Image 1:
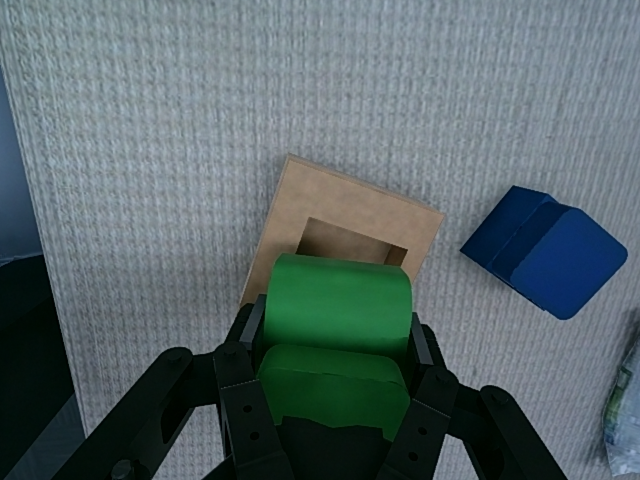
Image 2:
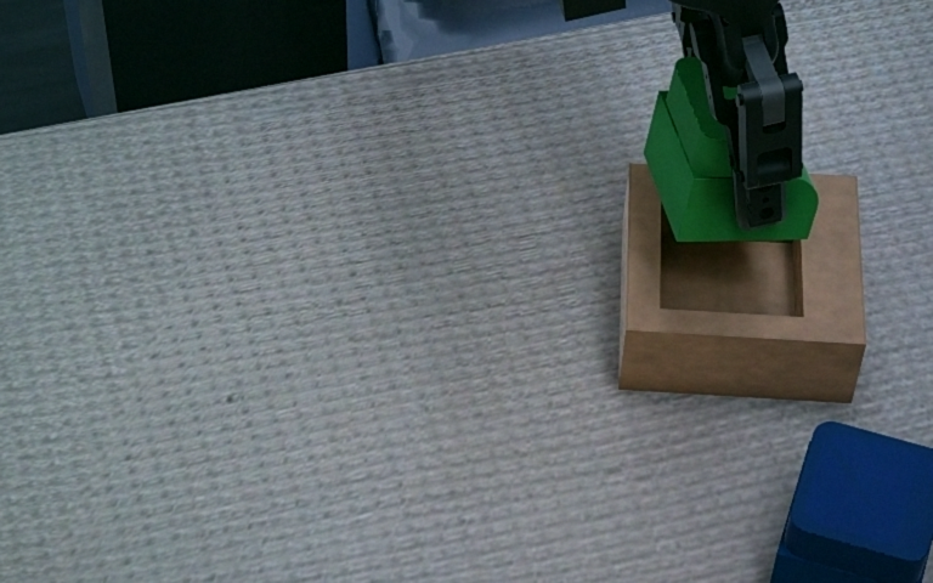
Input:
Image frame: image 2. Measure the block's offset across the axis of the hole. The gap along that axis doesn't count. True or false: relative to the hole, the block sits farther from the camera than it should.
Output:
True
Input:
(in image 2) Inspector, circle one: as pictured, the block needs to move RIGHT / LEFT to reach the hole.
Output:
Right
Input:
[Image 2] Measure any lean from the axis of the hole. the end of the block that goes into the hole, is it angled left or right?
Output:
left
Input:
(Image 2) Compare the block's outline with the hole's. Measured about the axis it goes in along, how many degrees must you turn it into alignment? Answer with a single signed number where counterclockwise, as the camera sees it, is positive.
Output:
-13 degrees
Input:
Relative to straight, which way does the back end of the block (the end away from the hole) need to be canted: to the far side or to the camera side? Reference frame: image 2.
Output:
Camera side
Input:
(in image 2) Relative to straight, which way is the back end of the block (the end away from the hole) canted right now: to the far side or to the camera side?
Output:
Far side
